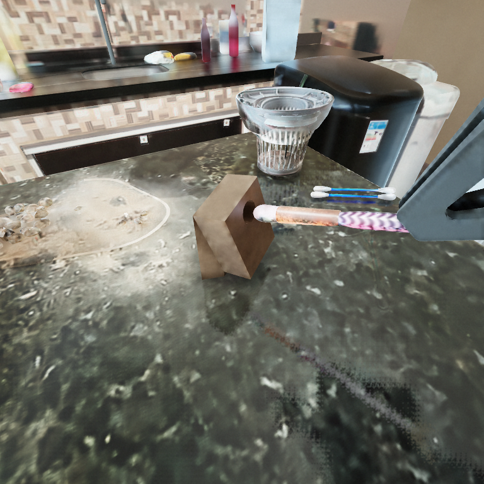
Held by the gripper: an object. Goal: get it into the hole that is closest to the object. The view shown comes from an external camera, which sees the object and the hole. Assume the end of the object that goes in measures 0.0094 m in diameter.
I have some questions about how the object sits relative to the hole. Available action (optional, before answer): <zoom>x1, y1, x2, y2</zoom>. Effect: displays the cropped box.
<zoom>230, 170, 330, 270</zoom>
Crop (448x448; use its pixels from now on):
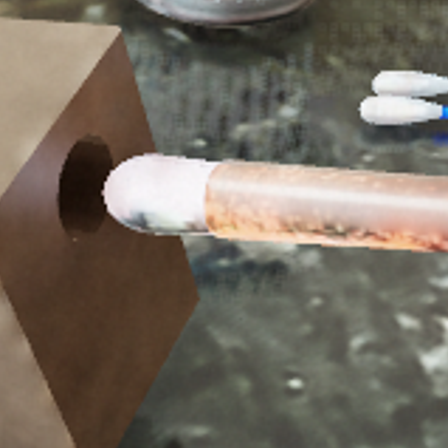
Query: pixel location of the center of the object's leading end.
(107, 191)
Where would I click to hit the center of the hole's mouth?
(86, 188)
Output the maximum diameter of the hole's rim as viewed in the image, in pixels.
108
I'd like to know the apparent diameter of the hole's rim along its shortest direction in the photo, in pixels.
54
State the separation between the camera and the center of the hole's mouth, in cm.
15.2 cm
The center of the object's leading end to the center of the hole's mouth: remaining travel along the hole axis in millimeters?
3 mm
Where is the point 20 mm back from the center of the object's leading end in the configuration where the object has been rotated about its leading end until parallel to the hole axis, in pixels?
(256, 213)
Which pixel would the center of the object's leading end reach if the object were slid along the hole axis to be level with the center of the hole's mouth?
(88, 188)
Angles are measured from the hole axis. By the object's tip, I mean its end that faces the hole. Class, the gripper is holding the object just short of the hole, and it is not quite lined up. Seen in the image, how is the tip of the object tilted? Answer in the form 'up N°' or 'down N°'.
down 4°
